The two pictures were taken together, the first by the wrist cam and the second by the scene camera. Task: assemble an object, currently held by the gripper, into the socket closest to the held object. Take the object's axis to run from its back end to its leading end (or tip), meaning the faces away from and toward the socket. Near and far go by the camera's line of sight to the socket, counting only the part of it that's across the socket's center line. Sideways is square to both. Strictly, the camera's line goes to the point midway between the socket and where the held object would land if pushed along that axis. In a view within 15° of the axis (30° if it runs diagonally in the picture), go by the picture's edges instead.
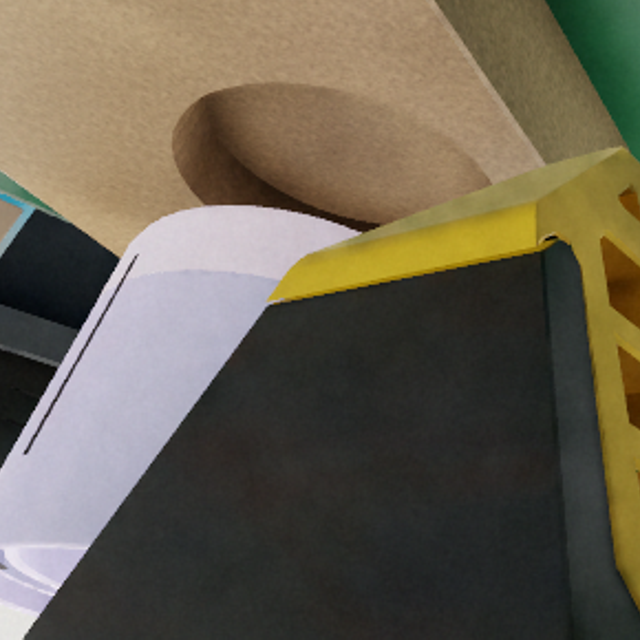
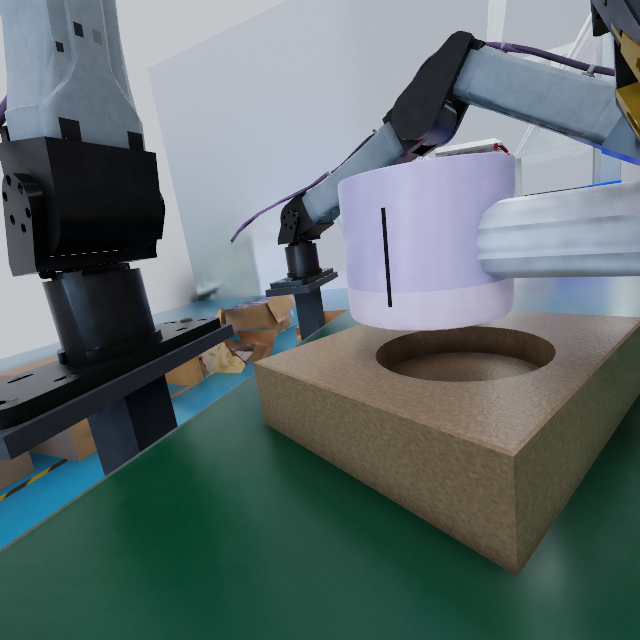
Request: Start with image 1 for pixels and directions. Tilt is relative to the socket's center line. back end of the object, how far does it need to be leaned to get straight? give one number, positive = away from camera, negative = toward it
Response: +2°
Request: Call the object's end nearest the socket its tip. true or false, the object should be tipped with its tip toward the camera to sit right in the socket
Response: true
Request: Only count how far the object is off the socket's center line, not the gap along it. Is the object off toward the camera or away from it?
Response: away
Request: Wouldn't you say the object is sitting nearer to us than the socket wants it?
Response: No
